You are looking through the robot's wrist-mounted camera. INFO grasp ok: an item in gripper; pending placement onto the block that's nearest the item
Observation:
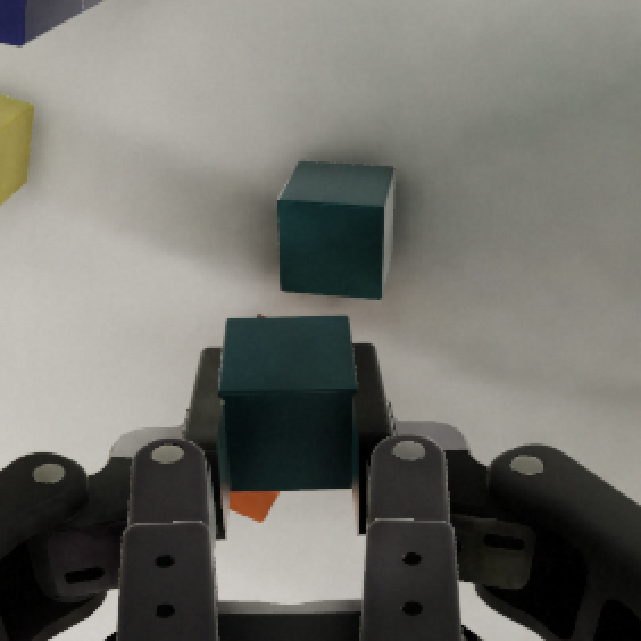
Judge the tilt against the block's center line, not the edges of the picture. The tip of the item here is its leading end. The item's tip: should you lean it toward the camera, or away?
toward

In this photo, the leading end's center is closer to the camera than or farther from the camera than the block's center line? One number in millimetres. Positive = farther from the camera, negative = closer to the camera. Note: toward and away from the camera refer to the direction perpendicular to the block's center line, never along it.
10

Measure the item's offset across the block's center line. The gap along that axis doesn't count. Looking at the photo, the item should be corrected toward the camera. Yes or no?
Yes

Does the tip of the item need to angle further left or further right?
Further right

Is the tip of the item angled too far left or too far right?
Too far left

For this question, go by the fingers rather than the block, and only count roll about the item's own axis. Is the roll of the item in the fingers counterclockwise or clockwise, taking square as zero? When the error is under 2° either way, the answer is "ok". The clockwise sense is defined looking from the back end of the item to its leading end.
ok
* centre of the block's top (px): (329, 251)
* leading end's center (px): (289, 365)
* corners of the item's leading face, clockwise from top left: (225, 316), (349, 312), (348, 410), (233, 413)
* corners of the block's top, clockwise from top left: (275, 199), (385, 206), (382, 302), (278, 293)
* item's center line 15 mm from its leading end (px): (289, 409)
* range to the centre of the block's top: 20.5 cm
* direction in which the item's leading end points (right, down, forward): [-0.03, -0.45, 0.89]
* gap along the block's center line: 34 mm
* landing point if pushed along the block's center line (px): (317, 284)
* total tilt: 12°
